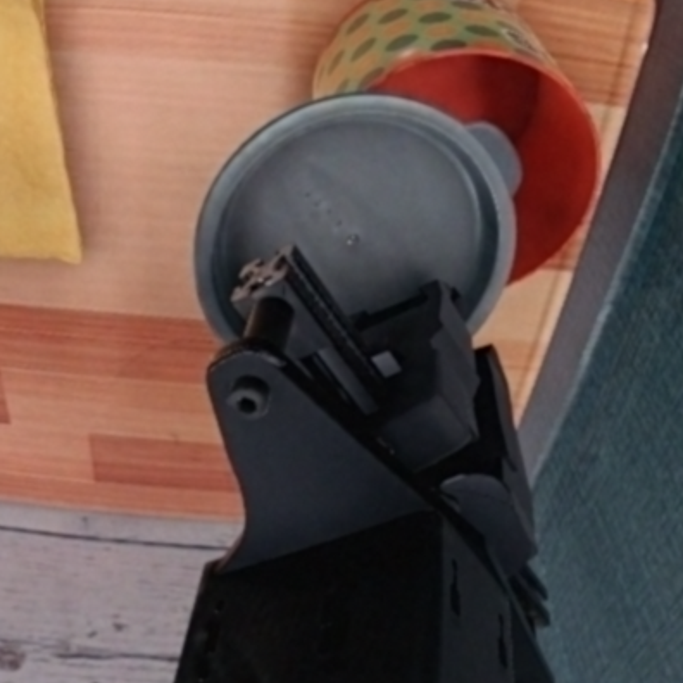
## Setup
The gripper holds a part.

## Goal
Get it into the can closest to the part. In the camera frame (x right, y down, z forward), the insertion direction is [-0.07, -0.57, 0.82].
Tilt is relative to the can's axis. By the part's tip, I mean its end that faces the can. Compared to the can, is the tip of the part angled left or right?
Left.
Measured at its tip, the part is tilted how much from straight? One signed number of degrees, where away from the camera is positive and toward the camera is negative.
+8°
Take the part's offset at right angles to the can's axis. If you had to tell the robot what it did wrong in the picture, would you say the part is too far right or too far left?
I'd say it's too far left.
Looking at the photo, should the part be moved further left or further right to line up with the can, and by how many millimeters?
Further right, 25 mm
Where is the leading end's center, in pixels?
(353,244)
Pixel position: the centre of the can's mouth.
(463,184)
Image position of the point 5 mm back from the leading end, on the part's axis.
(359,254)
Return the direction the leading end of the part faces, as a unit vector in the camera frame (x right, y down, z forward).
[-0.23, -0.40, 0.89]
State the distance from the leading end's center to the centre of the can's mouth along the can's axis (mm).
15 mm
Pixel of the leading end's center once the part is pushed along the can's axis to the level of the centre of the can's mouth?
(349,207)
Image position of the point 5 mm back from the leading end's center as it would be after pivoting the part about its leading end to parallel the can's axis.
(355,258)
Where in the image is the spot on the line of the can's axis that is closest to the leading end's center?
(475,220)
